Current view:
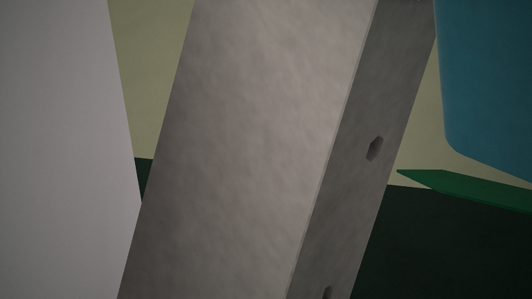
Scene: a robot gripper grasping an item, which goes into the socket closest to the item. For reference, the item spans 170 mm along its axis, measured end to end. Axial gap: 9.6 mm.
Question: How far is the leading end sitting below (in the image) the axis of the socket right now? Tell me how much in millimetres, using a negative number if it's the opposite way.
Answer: 3
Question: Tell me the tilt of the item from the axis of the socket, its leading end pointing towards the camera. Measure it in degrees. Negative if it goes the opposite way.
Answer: -15.9
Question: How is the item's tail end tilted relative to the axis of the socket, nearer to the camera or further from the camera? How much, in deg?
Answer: 15.9° nearer
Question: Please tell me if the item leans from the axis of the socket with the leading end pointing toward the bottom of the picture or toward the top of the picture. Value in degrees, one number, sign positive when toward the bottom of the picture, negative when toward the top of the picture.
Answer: 10.9
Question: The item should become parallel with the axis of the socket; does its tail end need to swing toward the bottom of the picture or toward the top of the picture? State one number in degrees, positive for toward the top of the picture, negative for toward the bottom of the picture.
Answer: -10.9
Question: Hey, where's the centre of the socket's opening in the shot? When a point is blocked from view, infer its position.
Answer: (374, 148)
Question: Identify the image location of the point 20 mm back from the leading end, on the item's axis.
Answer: (449, 183)
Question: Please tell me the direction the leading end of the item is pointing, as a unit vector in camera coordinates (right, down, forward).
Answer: [-0.72, -0.17, 0.67]
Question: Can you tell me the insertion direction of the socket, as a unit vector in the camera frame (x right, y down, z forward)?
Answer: [-0.79, -0.41, 0.45]
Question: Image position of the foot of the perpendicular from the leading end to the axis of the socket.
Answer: (400, 161)
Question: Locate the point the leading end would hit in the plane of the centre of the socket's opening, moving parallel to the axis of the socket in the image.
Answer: (371, 157)
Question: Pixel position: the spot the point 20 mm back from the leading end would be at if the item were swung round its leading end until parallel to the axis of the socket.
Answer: (452, 198)
